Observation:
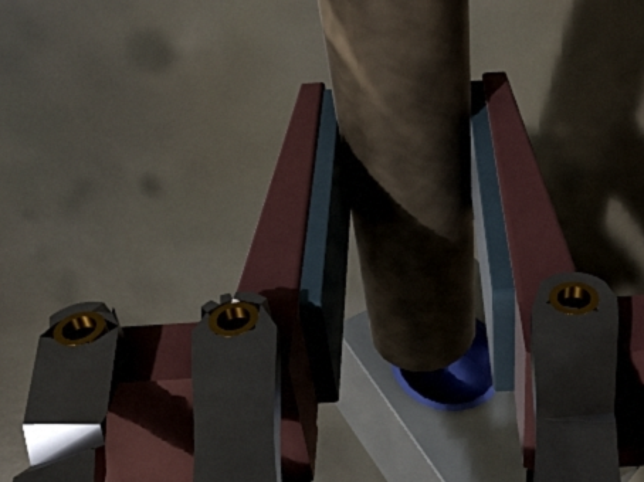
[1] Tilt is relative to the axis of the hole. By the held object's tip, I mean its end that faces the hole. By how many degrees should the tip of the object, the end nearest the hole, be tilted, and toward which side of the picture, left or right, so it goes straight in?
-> 10° to the left

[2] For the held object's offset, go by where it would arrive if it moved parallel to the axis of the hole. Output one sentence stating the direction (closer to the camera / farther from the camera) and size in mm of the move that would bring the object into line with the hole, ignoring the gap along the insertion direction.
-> Move it 6.0 mm farther from the camera.

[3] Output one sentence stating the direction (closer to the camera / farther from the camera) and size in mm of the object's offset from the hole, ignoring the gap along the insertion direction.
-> The object is 6.0 mm closer to the camera.

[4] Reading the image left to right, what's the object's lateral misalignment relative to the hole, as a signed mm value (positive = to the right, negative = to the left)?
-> -7.2 mm
